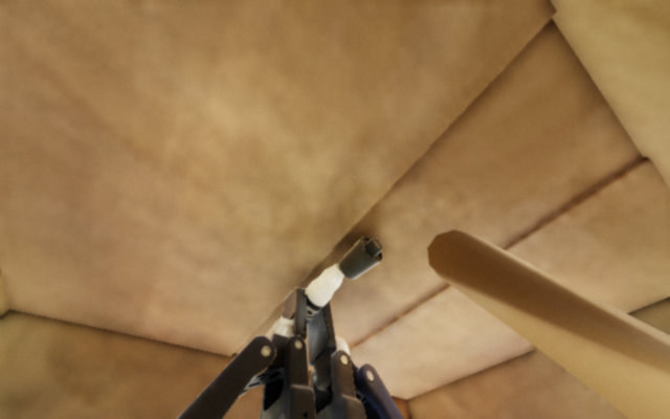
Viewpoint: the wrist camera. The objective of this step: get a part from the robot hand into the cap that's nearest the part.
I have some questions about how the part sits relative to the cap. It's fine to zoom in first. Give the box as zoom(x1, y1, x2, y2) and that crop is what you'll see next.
zoom(270, 220, 380, 330)
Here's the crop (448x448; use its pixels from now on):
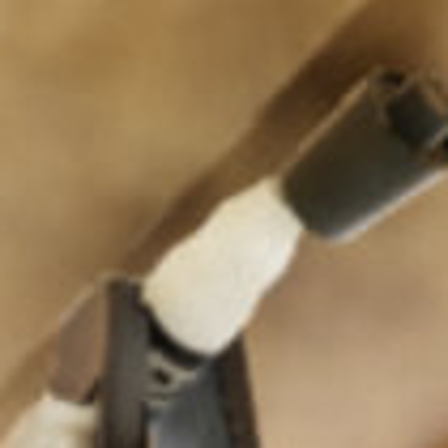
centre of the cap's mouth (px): (317, 199)
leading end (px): (289, 195)
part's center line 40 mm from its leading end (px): (152, 348)
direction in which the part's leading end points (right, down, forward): [0.59, -0.75, -0.29]
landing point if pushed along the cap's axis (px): (299, 186)
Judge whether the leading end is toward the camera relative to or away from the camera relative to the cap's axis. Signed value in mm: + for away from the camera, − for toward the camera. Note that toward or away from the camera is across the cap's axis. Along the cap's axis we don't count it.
-1.7
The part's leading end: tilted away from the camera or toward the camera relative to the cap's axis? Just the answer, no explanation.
away
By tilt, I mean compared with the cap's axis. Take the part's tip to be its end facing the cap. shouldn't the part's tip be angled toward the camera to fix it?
yes
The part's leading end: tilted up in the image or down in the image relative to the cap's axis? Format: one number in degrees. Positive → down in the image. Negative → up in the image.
-6.7
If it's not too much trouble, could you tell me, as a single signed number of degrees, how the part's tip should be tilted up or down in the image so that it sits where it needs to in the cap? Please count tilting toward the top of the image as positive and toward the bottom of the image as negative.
-6.7°
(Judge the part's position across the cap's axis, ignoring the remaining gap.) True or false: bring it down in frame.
True
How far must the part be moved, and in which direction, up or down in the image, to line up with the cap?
3.4 mm down
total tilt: 9.7°
